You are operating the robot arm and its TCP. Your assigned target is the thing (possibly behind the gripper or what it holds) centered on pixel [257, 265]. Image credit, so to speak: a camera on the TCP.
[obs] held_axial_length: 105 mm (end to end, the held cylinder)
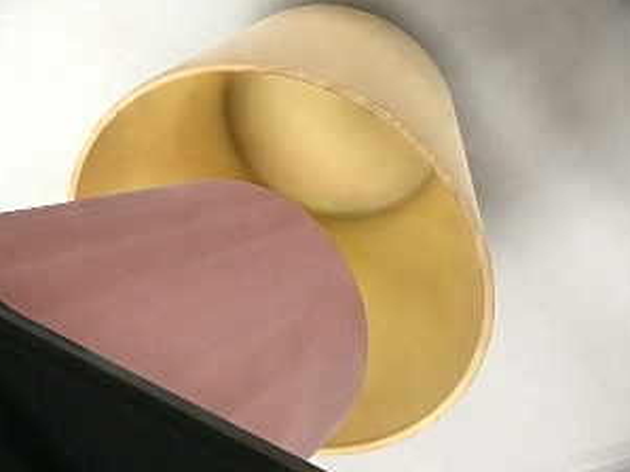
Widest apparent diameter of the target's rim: 437 px
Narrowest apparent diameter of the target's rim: 344 px
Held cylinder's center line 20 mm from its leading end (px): [179, 341]
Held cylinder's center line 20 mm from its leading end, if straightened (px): [194, 392]

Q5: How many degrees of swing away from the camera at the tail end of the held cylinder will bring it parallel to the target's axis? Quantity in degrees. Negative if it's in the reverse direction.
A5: 16

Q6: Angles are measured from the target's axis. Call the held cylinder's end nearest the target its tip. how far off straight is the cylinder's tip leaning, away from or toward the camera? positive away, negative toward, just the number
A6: +16°

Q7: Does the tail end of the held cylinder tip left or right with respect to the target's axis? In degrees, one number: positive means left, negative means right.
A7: 14

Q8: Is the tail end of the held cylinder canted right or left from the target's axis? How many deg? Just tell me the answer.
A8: 14 deg left

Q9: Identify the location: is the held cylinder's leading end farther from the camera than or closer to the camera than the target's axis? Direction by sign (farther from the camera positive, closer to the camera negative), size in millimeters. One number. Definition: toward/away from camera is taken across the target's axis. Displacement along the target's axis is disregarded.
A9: 0
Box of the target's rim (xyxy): [73, 71, 481, 449]
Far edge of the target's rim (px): [188, 408]
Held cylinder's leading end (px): [230, 316]
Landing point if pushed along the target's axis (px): [256, 263]
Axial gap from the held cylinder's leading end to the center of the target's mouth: 17 mm
